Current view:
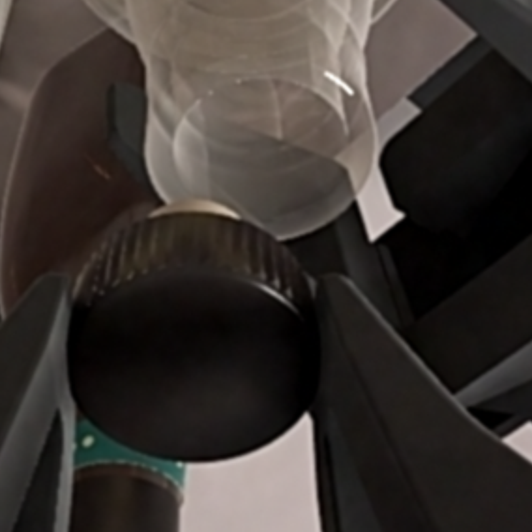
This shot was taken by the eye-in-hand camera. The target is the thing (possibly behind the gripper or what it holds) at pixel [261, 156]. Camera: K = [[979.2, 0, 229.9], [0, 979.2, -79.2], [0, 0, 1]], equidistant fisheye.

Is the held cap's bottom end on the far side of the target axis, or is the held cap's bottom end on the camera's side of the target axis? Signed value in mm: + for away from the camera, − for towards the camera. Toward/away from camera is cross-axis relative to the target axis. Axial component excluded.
11
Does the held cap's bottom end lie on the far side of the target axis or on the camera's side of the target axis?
Far side
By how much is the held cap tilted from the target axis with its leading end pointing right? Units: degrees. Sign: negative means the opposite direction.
-1
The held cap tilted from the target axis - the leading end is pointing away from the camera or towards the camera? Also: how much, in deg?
11 deg away
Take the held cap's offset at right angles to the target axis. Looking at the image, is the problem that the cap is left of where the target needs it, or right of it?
It's left of it.
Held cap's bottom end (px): [193, 247]
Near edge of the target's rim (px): [261, 80]
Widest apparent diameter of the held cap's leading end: 118 px
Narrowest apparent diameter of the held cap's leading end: 99 px
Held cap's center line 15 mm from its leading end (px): [193, 311]
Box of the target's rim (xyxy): [172, 81, 350, 223]
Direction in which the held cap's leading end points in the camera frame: [-0.03, -0.20, 0.98]
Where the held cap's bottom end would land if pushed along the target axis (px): [193, 223]
